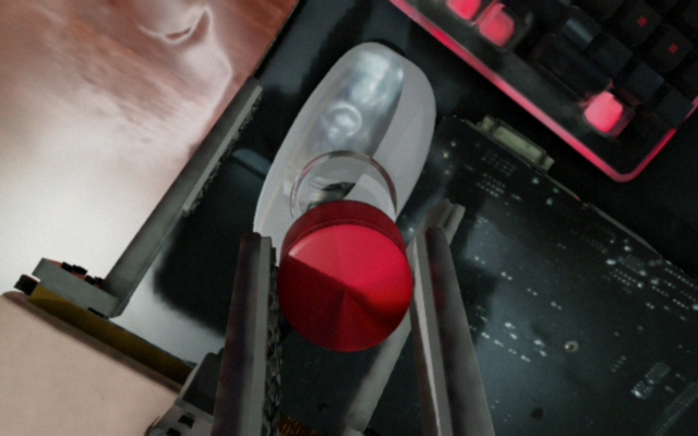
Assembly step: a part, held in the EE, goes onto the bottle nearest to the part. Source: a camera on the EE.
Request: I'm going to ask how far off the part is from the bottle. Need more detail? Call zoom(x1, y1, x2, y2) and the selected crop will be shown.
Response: zoom(180, 90, 440, 350)
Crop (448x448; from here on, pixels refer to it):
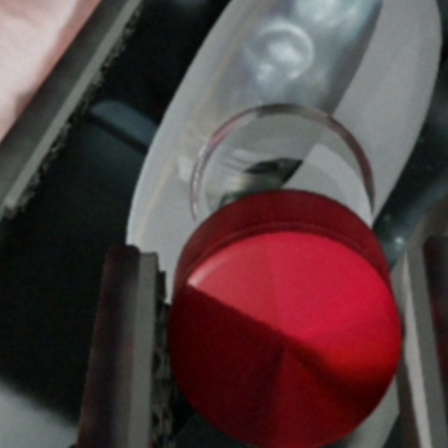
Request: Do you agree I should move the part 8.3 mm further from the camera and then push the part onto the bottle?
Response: No. That move goes the wrong way. Swing the part's back end 3° nearer to the camera, pivoting on its leading end. Shift the part 8.3 mm nearer to the camera. Then guide it straight on.
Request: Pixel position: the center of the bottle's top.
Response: (283, 223)
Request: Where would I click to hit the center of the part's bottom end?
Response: (283, 294)
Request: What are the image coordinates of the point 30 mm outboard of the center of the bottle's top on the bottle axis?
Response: (285, 287)
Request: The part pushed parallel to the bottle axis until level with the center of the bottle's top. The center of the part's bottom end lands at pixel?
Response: (283, 280)
